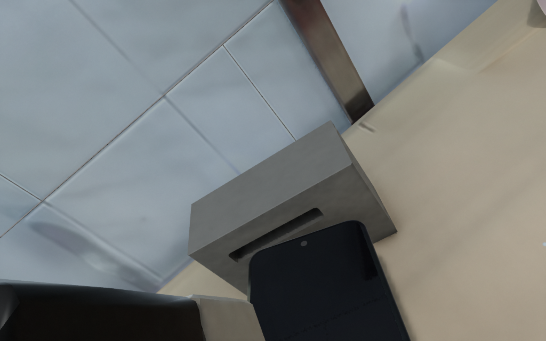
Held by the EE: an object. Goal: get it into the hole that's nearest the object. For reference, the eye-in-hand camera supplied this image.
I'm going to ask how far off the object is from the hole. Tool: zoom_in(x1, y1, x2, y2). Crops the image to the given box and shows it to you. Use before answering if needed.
zoom_in(150, 11, 480, 341)
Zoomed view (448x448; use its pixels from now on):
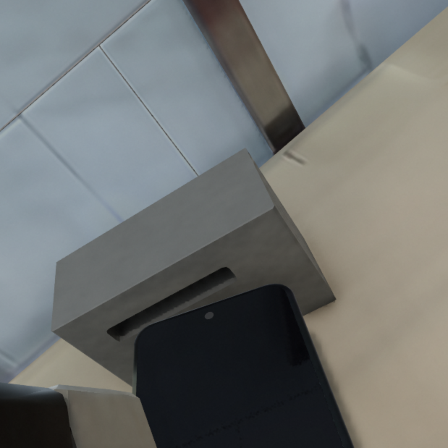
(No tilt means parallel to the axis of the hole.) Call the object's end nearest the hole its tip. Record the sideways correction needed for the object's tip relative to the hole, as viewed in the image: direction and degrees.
Left, 4.1°
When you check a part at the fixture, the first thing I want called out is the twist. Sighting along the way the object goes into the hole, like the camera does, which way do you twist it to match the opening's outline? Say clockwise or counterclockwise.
counterclockwise
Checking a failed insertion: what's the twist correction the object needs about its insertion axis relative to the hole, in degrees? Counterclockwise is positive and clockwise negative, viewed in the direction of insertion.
10.6°
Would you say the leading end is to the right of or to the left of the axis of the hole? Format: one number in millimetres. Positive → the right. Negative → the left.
20.1
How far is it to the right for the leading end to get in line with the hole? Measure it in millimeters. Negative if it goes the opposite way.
-20.1
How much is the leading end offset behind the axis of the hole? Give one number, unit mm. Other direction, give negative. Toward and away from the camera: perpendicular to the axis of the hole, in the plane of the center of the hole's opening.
-17.8
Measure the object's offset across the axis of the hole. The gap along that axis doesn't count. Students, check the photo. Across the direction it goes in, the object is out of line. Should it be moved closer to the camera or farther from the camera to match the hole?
Farther
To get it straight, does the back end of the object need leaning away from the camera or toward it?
Away from the camera
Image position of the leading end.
x=212, y=311
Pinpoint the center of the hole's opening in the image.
x=170, y=306
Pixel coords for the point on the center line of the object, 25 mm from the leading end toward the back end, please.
x=218, y=352
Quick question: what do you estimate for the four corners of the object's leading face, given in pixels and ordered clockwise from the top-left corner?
x=141, y=325, x=276, y=279, x=284, y=298, x=152, y=341
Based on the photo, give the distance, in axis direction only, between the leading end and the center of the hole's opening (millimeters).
23.8
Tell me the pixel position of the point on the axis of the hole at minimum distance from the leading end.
x=176, y=342
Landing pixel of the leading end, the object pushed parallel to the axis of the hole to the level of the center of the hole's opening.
x=202, y=275
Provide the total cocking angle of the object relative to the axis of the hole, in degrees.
9.2
